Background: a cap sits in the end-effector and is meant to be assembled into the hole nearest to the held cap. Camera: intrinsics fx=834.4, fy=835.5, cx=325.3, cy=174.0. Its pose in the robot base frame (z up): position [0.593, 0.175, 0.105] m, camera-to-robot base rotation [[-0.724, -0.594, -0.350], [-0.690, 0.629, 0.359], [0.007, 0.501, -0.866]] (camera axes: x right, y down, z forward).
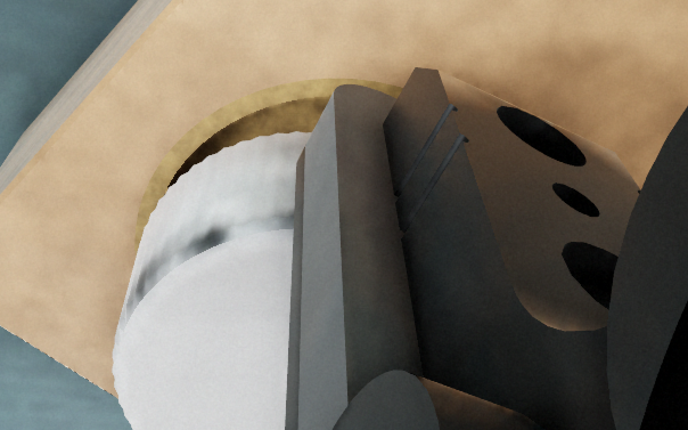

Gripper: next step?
Shift the cap 0.3 cm to the right and 0.2 cm further from the camera. Then push it straight in.
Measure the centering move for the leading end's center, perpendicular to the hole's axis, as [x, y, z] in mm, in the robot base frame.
[-3.7, -0.6, 0.0]
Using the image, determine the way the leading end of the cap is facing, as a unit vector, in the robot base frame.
[0.03, 0.01, -1.00]
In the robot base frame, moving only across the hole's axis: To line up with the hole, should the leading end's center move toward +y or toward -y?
-y
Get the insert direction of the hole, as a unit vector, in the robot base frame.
[0.00, 0.00, -1.00]
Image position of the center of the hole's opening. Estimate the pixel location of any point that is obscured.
(333, 260)
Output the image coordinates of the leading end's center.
(303, 268)
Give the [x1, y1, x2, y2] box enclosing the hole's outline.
[153, 96, 513, 393]
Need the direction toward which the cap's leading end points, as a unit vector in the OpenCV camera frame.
[-0.04, -0.51, 0.86]
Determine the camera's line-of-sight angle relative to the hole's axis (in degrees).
36
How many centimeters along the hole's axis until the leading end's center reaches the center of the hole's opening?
0.4 cm
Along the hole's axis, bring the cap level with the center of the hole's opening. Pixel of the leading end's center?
(303, 244)
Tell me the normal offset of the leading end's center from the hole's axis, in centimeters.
0.4
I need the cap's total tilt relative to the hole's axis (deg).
2
